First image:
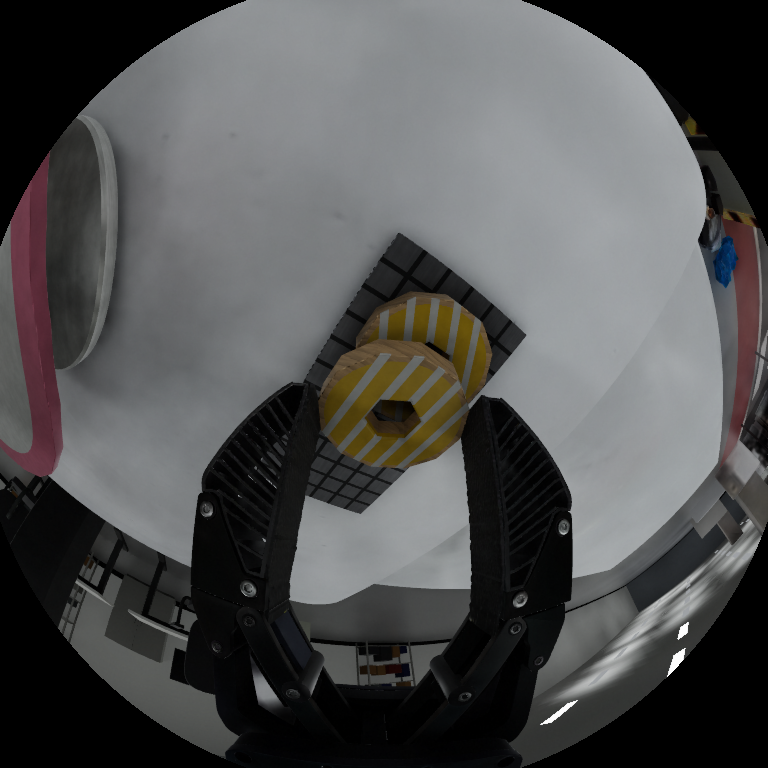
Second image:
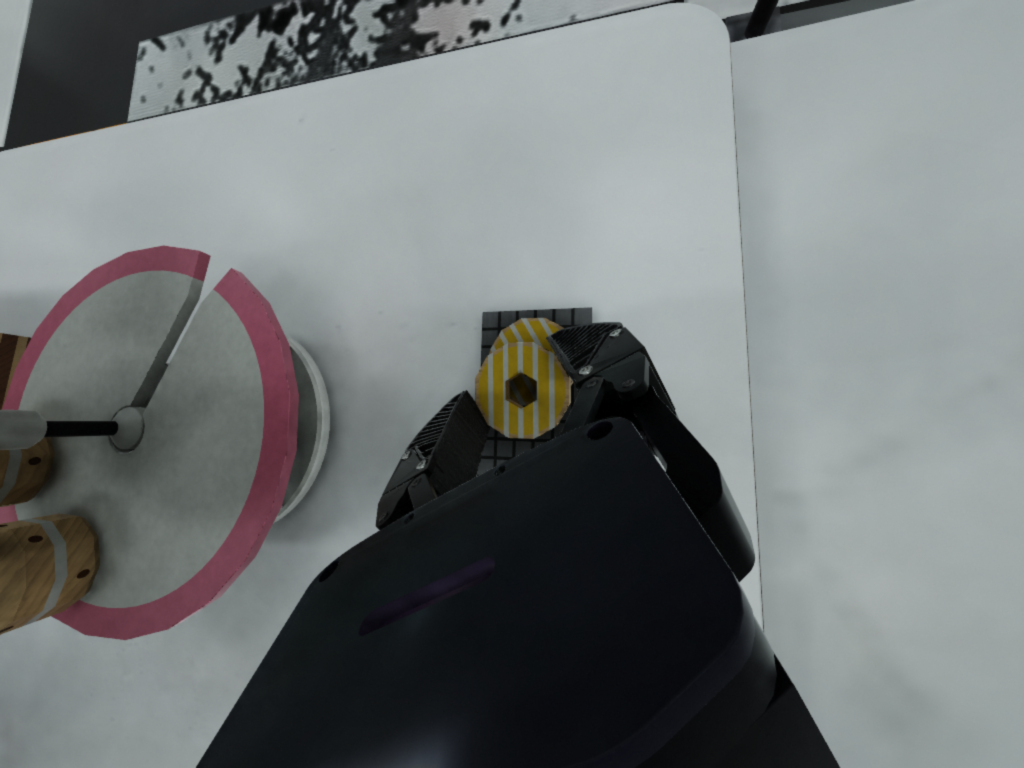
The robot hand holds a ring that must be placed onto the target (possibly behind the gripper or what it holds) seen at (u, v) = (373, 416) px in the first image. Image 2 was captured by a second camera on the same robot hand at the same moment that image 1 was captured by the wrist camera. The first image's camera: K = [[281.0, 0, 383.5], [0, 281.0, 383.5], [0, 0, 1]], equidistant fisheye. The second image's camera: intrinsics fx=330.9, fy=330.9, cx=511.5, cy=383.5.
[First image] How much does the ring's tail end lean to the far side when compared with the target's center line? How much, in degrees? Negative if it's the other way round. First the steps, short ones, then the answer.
Leading end at (393, 402)
10 mm back along its center line: (393, 419)
If it were straight, that would be at (396, 417)
The difference has a component of 1.7 px to the far side
At about 2.19 px/mm, that's 1.7 / 2.19 = 0.8 mm
Its tail end leans asin(0.8 / 10) = 5° that way, so its leading end points to the near side
Answer: 5
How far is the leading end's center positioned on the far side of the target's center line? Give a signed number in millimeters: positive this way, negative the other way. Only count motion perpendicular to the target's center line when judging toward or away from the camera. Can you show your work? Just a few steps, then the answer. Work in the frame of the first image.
Leading end at (393, 402), target at (373, 416)
Gap along the axis ≈ 14.7 mm
Pushed straight on, it lands at (389, 384)
Its miss has a component of 30.0 px to the near side
Scale that way ≈ 1.86 px/mm
Offset = 30.0 / 1.86 = 16.1 mm
Answer: -16.1
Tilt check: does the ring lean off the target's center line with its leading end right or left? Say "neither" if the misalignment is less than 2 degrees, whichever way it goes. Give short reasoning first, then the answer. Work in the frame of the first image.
Leading end at (393, 402)
10 mm back along its center line: (393, 419)
If it were straight, that would be at (396, 417)
The difference has a component of 3.2 px left
At about 2.77 px/mm, that's 3.2 / 2.77 = 1.2 mm
Its tail end leans asin(1.2 / 10) = 7° that way, so its leading end points right
Answer: right
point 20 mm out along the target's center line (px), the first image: (376, 445)
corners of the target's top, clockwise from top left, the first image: (399, 231), (527, 335), (360, 514), (254, 474)
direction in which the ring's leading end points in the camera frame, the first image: [0.03, -0.57, 0.82]
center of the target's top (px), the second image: (533, 420)
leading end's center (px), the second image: (524, 389)
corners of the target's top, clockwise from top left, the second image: (482, 311), (592, 306), (592, 547), (473, 535)
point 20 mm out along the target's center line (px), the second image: (528, 420)
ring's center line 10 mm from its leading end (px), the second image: (520, 390)
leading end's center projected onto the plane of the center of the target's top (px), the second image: (528, 392)
